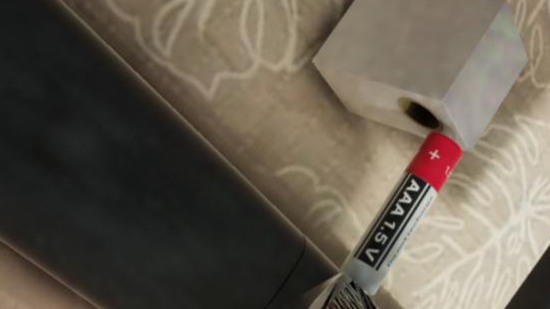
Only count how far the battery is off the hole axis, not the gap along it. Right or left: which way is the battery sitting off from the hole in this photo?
right
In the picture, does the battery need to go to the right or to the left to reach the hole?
It needs to go to the left.
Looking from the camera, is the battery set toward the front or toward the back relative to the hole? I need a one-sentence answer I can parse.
It is set toward the front.
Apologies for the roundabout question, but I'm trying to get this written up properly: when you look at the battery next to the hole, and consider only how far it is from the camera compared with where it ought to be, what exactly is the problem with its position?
It's too close to the camera
